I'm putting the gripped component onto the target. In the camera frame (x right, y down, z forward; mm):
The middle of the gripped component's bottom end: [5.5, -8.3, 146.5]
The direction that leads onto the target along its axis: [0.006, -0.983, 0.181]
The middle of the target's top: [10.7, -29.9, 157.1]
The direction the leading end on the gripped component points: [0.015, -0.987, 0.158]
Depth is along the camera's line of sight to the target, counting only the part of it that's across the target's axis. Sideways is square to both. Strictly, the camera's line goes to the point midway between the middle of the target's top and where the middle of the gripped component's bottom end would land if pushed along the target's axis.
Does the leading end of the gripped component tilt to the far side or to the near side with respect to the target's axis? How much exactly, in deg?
1° to the near side
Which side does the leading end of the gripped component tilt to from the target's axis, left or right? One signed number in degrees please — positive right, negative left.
1
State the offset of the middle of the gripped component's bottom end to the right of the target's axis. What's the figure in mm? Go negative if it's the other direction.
-4.7
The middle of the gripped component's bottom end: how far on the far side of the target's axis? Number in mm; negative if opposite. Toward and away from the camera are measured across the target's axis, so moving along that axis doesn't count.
-6.7
